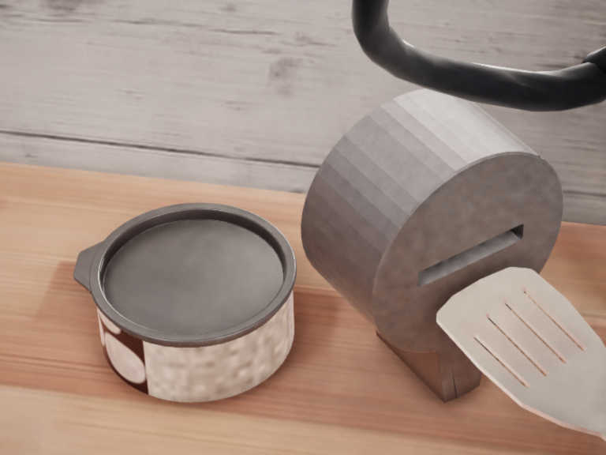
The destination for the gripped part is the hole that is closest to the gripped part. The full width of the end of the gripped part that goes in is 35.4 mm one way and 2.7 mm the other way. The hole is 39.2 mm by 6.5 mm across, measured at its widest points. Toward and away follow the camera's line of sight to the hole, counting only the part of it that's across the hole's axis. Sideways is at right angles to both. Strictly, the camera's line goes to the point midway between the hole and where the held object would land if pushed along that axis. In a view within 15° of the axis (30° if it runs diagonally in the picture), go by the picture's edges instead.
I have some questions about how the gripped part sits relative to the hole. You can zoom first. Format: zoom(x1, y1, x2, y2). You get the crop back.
zoom(306, 140, 606, 440)
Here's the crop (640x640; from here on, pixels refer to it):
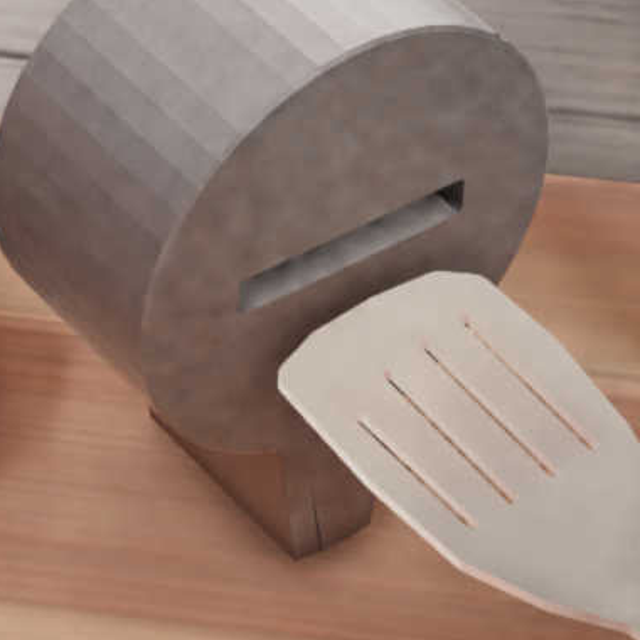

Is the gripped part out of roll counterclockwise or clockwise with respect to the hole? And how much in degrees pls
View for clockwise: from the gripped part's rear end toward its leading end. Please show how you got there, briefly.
Across its leading end, its midline runs from (289, 348) to (425, 270)
Matched to the hole, that would run from (289, 341) to (425, 277)
So it's rolled about 6° counterclockwise
So: Counterclockwise, 6 deg

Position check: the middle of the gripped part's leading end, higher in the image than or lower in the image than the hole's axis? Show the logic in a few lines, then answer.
Leading end at (357, 309), hole at (352, 247)
Gap along the axis ≈ 4.9 mm
Pushed straight in, it lands at (336, 289)
Its miss has a component of 42.2 px toward the bottom of the picture
Scale that way ≈ 7.16 px/mm
Offset = 42.2 / 7.16 = 5.9 mm
So: Lower

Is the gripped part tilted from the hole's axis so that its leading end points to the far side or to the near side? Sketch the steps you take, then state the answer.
If it were straight, the gripped part would be seen about 55° from end-on
It's seen about 58° from end-on
Its rear end leans 58 - 55 = 3° to the far side, so its leading end points to the near side
So: Near side

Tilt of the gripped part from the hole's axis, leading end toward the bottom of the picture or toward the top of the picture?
Up

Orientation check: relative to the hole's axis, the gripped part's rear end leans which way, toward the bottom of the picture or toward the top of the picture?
Down

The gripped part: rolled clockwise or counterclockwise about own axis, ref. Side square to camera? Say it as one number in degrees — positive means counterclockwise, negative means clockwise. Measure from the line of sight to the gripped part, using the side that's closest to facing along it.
-28

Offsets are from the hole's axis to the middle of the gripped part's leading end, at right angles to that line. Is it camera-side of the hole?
No.

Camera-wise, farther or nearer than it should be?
Farther
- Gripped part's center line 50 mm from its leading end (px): (588, 535)
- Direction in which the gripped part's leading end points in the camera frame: [-0.55, -0.58, 0.60]
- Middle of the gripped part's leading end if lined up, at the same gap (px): (373, 266)
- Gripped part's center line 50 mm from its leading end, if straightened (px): (589, 521)
